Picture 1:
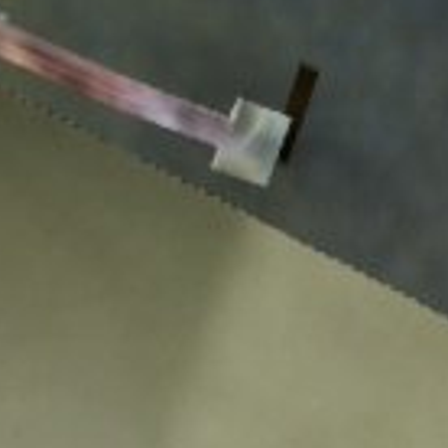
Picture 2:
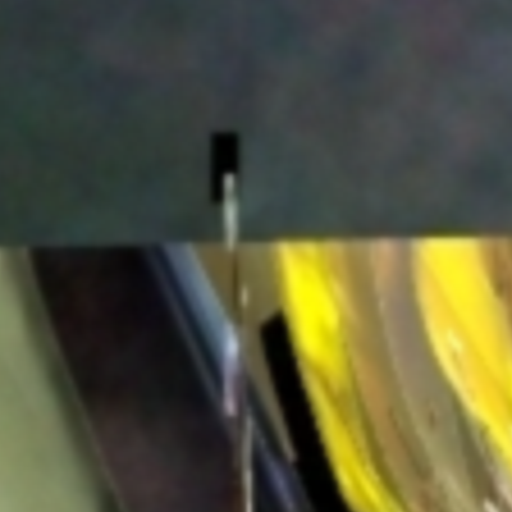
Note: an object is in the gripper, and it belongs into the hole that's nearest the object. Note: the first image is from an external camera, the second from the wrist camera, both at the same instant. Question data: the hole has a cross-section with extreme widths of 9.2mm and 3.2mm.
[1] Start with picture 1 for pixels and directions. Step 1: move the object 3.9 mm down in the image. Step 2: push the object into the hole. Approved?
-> Not yet. That move goes the wrong way. Swing the object's tail end 3° down in the image, pivoting on its leading end. Shift the object 3.9 mm up in the image. Then push it straight in.
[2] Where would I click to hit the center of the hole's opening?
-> [294, 114]
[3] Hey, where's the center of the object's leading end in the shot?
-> [276, 151]
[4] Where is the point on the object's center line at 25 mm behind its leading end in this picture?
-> [66, 68]
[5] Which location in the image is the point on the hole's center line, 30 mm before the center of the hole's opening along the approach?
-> [33, 28]
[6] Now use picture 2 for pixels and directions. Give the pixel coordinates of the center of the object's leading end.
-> [230, 199]
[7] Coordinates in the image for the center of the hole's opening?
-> [225, 167]
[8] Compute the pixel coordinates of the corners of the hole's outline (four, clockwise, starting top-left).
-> [212, 134], [238, 134], [238, 200], [212, 200]
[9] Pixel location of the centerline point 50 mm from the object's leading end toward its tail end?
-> [237, 441]
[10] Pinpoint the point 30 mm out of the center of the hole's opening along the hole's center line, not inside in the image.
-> [229, 309]
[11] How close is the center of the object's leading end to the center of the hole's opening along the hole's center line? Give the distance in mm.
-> 0.9 mm
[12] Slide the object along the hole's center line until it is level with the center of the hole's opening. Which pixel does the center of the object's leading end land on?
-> [230, 195]
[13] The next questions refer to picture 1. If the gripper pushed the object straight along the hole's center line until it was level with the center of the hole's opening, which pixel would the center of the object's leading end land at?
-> [283, 154]
